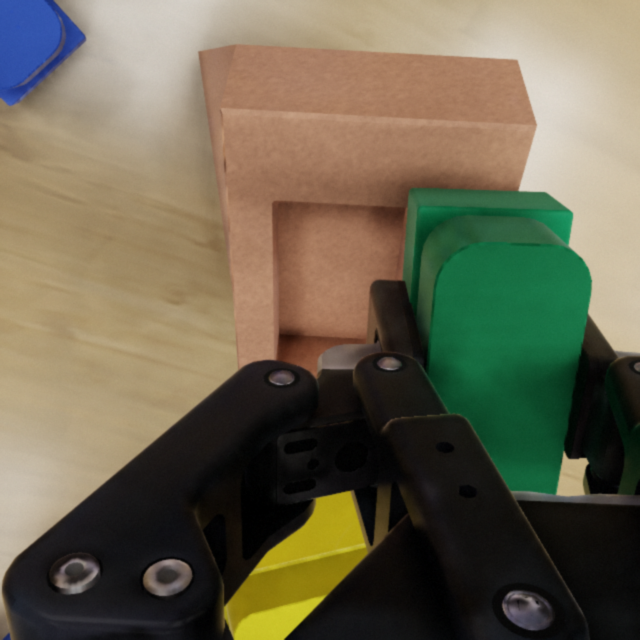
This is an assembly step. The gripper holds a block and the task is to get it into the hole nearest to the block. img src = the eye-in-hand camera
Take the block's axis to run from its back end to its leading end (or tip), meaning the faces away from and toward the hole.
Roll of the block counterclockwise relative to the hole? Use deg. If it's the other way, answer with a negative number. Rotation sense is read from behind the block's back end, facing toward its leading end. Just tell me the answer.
1
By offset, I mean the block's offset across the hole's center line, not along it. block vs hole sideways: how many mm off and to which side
32 mm, right
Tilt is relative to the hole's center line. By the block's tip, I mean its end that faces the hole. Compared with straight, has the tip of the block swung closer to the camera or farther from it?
farther
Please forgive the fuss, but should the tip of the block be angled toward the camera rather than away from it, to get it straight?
Yes
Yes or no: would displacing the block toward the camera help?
No
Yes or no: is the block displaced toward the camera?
Yes
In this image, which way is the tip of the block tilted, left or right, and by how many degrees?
Left, 4 degrees
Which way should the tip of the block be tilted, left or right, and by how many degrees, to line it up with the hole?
Right, 4 degrees
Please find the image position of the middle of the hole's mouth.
x=336, y=303
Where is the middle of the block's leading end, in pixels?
x=464, y=321
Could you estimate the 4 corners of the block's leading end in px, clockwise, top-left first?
x=409, y=187, x=549, y=191, x=513, y=439, x=390, y=434
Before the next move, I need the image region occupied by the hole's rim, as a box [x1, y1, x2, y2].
[272, 200, 415, 383]
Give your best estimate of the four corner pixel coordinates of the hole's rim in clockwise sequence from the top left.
x=272, y=200, x=415, y=208, x=386, y=383, x=274, y=377
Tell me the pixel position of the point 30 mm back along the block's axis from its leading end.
x=489, y=376
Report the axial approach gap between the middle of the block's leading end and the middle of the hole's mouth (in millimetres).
15 mm
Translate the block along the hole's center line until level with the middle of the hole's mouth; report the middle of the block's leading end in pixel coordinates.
x=458, y=276
